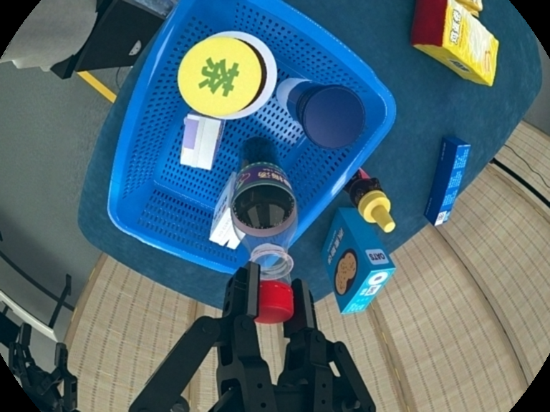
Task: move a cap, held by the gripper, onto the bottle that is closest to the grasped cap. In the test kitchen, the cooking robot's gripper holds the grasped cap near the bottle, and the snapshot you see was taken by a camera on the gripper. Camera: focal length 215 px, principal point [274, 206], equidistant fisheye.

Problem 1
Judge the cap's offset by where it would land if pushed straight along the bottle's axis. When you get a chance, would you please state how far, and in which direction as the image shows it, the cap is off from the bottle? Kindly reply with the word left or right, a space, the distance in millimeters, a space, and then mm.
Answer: left 2.7 mm
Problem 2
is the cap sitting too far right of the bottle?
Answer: no
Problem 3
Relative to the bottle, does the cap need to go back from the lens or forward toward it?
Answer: Forward toward the lens, 2.9 mm.
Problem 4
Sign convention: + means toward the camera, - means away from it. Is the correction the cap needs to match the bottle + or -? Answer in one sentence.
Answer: The correction is +.
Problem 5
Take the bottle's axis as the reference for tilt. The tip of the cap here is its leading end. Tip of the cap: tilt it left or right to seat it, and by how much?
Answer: Left by 5°
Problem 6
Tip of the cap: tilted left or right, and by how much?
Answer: Right by 5°
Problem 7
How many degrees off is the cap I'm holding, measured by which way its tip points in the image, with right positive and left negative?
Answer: 5°
